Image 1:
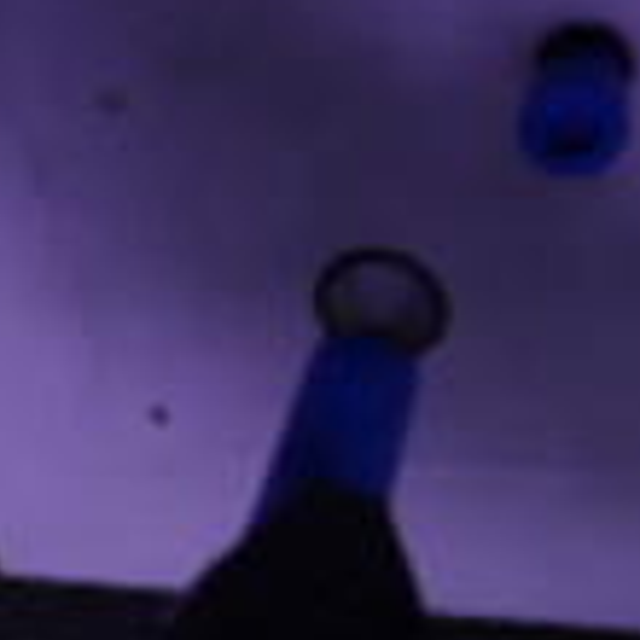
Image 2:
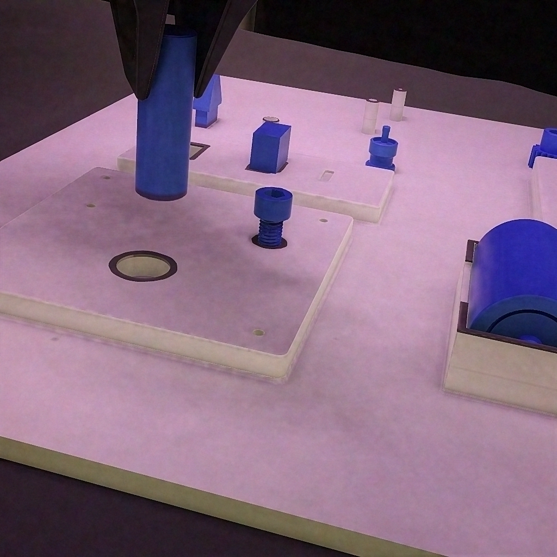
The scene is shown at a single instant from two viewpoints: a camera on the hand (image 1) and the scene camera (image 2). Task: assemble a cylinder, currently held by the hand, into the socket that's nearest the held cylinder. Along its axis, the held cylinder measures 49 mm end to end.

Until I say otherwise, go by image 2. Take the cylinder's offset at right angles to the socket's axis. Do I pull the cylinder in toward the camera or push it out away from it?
Pull it in toward the camera, 3.4 mm.

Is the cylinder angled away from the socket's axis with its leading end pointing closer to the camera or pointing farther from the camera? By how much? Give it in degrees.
1° farther

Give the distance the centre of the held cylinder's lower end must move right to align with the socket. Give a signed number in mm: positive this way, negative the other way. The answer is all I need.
-4.7

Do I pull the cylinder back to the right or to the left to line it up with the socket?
left
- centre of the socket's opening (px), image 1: (380, 308)
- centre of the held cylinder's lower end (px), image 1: (363, 374)
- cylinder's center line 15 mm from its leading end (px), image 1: (341, 444)
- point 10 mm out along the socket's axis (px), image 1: (367, 344)
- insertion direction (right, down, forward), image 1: [0.27, -0.61, 0.74]
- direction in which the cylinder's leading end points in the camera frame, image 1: [0.25, -0.63, 0.74]
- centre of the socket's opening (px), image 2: (143, 265)
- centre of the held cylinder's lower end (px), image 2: (161, 191)
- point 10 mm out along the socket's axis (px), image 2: (144, 237)
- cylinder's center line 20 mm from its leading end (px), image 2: (164, 129)
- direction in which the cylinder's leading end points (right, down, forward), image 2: [-0.12, 0.87, 0.47]
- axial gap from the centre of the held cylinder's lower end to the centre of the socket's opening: 24.4 mm
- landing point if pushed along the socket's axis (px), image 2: (158, 261)
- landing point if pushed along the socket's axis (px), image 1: (396, 282)

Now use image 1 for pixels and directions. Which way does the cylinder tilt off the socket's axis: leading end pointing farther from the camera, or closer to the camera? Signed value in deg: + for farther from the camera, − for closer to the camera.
-1

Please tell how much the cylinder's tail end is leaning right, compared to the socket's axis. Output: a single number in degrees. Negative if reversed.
1
